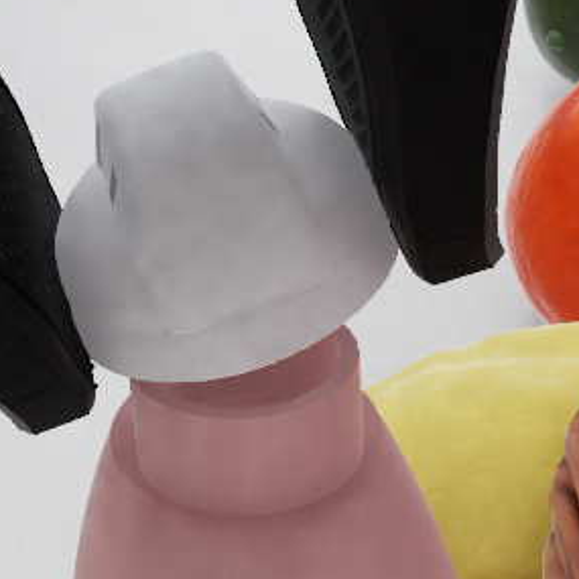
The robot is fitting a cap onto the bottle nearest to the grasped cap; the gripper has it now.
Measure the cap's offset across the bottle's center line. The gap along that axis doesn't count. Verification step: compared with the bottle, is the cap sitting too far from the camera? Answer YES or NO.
YES

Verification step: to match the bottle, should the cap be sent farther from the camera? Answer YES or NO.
NO

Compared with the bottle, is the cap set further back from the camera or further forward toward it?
Further back

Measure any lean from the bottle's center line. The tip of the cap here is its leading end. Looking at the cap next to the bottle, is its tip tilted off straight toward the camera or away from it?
Its tip is tilted off away from the camera.

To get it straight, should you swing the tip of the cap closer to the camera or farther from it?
closer

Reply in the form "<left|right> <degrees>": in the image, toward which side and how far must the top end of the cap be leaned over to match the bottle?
right 13.9
